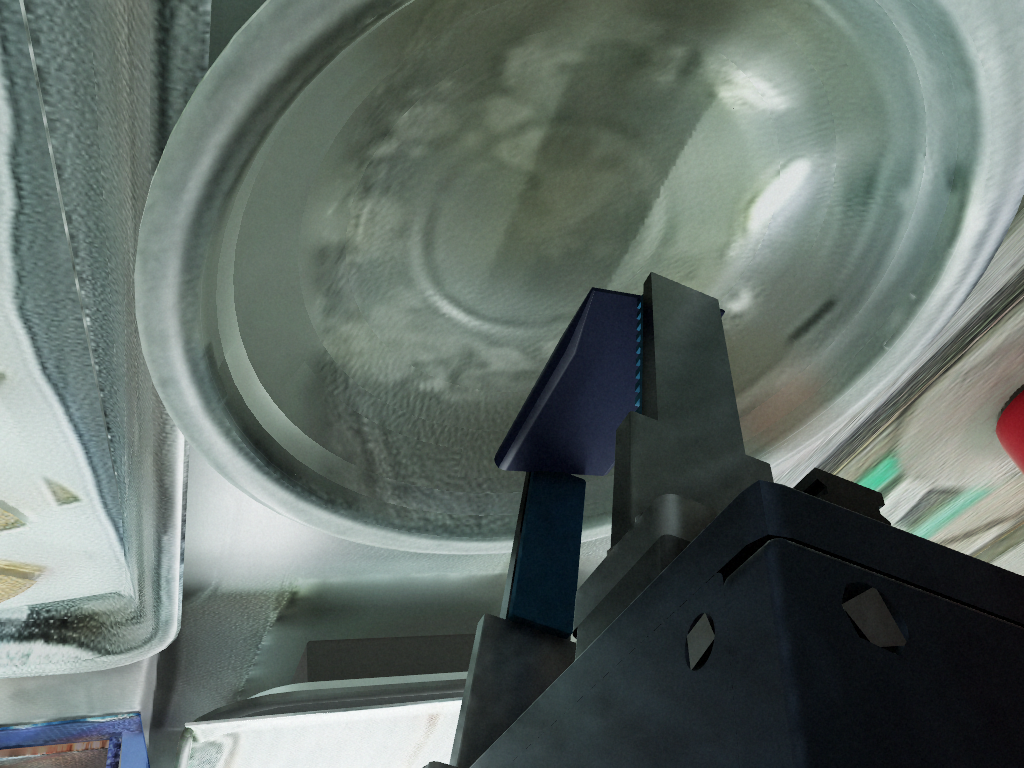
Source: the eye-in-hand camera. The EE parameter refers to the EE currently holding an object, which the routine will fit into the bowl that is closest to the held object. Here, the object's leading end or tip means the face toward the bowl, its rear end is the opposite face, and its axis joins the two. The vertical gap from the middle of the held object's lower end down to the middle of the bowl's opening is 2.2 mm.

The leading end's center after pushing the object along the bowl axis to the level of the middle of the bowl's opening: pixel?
(590, 384)
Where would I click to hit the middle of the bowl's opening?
(609, 336)
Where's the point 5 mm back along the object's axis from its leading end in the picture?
(597, 405)
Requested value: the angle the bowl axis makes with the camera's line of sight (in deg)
49.1°
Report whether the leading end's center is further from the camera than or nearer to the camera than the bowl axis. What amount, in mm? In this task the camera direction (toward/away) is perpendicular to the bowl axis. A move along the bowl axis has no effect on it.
further, 15.1 mm
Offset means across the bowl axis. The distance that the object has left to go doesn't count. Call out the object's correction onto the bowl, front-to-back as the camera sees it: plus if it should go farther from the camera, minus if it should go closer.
-15.1 mm
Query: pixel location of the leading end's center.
(592, 391)
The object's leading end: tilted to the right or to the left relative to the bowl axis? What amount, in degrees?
right, 1.4°
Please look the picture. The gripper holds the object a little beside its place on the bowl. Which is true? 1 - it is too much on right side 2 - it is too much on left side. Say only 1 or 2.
2
